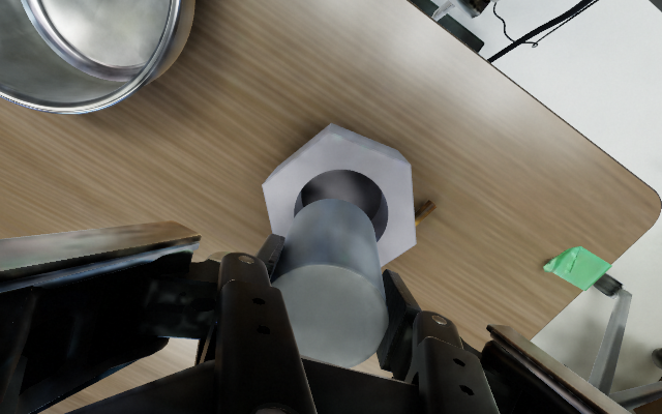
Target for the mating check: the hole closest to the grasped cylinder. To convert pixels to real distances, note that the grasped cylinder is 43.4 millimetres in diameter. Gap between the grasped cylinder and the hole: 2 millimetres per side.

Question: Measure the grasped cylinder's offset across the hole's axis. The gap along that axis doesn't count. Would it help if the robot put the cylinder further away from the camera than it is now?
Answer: No
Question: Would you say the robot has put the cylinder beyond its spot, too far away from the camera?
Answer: Yes
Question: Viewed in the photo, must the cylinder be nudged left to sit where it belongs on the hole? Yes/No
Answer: No
